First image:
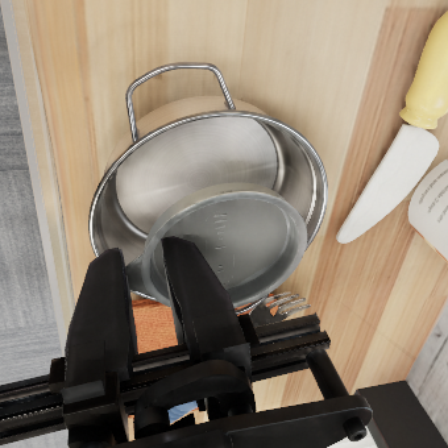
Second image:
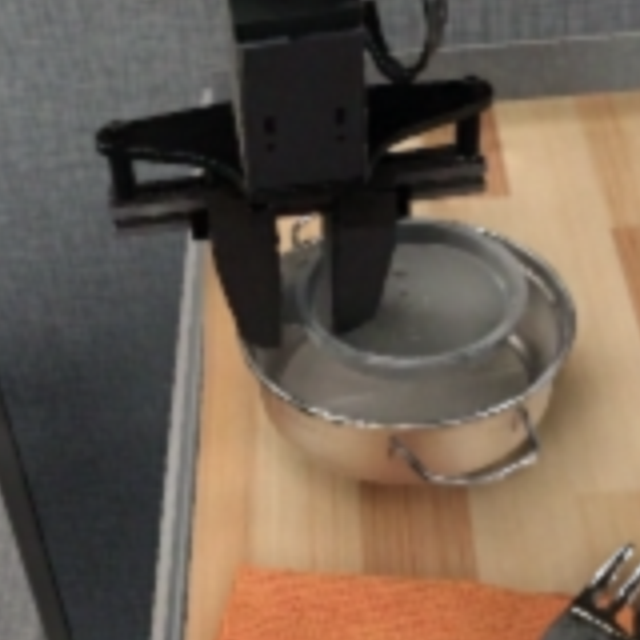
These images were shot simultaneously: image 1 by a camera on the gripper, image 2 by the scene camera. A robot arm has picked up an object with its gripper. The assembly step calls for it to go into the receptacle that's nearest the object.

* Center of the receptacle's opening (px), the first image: [214, 222]
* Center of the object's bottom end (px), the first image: [221, 242]
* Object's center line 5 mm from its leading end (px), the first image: [224, 252]
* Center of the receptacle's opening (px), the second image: [402, 313]
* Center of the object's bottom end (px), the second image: [409, 308]
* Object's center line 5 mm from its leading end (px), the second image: [409, 295]
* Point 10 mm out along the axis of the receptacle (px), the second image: [402, 286]
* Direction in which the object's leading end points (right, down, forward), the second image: [0.13, 0.67, 0.73]
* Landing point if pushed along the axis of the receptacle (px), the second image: [409, 324]
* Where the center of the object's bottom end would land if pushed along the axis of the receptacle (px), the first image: [217, 232]

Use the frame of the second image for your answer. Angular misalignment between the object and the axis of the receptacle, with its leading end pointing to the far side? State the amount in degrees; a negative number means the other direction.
3

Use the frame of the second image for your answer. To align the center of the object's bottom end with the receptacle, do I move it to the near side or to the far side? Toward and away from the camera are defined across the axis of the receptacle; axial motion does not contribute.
Far side

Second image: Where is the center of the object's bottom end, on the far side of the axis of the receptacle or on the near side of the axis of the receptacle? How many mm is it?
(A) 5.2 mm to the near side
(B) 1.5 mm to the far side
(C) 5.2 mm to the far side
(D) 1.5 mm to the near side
A
